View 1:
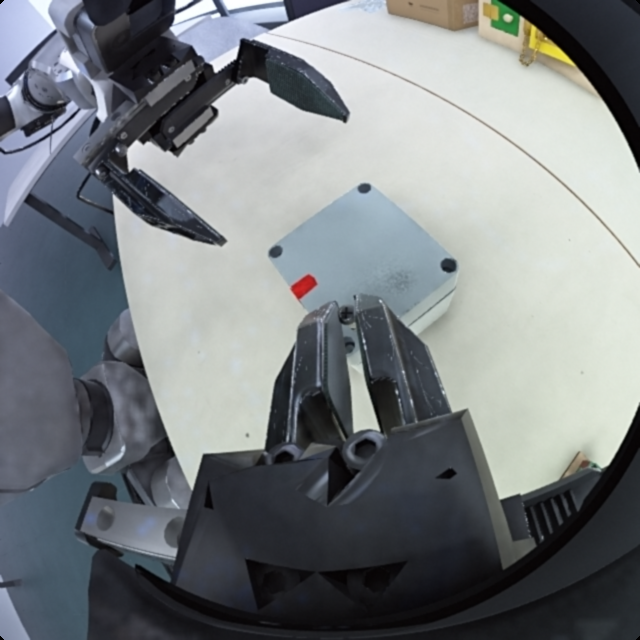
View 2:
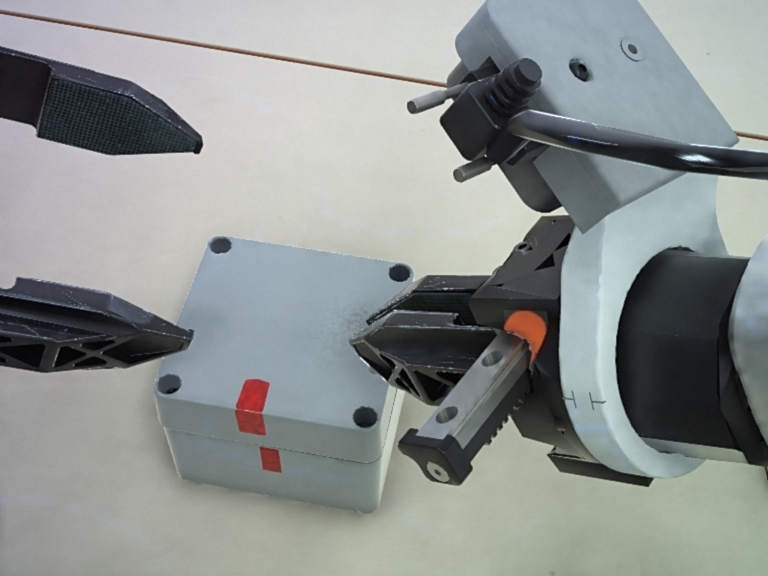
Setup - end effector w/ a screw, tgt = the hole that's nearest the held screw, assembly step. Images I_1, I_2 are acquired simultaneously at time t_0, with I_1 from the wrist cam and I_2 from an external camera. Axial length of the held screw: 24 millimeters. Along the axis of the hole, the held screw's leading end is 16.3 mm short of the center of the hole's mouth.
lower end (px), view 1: (356, 327)
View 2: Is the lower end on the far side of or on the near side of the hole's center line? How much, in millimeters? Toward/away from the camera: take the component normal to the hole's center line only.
far side, 7 mm
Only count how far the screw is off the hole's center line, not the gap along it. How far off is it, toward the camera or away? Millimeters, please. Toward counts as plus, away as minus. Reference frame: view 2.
-7 mm
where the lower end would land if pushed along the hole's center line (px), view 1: (362, 337)
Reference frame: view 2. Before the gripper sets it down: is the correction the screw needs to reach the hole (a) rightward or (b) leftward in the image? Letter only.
b
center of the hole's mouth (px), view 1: (346, 345)
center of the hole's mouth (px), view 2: (365, 416)
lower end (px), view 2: (374, 370)
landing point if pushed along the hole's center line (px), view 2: (374, 397)
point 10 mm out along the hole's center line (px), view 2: (365, 400)
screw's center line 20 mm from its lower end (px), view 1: (348, 315)
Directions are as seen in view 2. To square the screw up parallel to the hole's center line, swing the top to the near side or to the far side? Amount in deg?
Can't tell exactly from this view: probably between 6.0° to the near side and 28.0° to the far side. A closer look or another angle would help.
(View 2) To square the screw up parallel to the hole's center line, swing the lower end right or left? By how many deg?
Unclear from this view: probably between 13.0° left and 21.0° right. A closer look or another angle would help.
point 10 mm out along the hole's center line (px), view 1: (341, 339)
